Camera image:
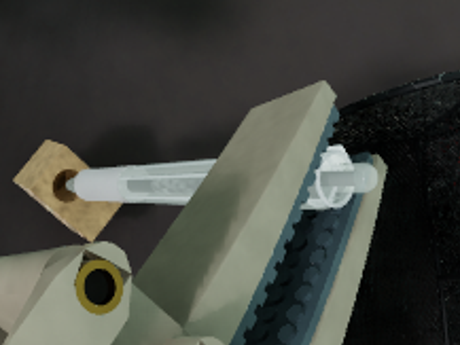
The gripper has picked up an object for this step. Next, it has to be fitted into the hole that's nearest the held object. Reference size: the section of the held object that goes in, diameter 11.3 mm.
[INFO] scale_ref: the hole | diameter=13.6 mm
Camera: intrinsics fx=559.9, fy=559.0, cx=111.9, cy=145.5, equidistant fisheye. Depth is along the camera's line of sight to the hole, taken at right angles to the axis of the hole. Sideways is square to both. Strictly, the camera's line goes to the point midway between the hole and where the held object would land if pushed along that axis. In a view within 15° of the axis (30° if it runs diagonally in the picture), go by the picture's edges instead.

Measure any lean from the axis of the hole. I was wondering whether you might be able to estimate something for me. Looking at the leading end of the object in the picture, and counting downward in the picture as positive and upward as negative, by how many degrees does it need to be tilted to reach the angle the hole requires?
-9°
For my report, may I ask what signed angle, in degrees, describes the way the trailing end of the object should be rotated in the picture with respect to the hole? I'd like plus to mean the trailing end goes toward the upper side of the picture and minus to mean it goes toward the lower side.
-9°
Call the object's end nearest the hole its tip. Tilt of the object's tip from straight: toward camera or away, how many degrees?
Away, 7°
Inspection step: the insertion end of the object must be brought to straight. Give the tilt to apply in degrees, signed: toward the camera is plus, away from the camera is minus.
7°
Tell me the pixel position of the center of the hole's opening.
(68, 185)
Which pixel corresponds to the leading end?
(70, 185)
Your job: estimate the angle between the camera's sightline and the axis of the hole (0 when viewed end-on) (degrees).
26°
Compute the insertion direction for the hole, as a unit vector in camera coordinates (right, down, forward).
[-0.46, -0.13, 0.88]
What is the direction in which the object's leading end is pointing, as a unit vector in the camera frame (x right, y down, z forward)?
[-0.42, 0.07, 0.90]
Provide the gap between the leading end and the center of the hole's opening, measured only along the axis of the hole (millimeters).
2 mm
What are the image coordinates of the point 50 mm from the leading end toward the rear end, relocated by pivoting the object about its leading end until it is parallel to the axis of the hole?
(133, 214)
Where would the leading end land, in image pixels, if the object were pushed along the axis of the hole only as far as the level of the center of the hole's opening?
(68, 184)
